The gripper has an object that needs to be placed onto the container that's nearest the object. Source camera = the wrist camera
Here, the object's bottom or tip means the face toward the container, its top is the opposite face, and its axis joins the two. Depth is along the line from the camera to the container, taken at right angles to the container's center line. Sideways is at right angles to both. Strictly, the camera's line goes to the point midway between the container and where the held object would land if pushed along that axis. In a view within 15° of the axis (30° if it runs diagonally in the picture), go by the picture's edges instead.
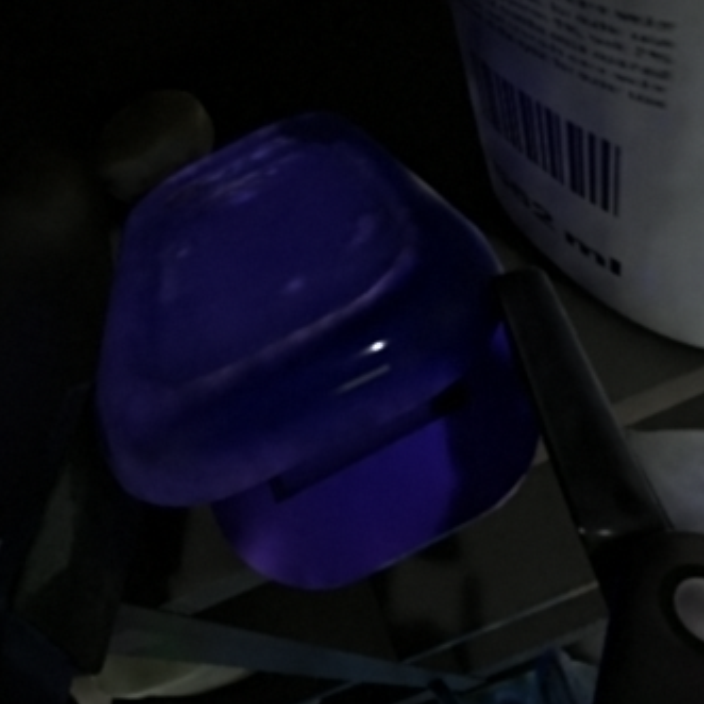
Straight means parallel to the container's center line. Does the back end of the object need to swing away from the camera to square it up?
No

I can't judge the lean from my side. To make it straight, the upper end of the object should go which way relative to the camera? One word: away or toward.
toward

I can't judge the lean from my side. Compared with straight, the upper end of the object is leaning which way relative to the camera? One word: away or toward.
away
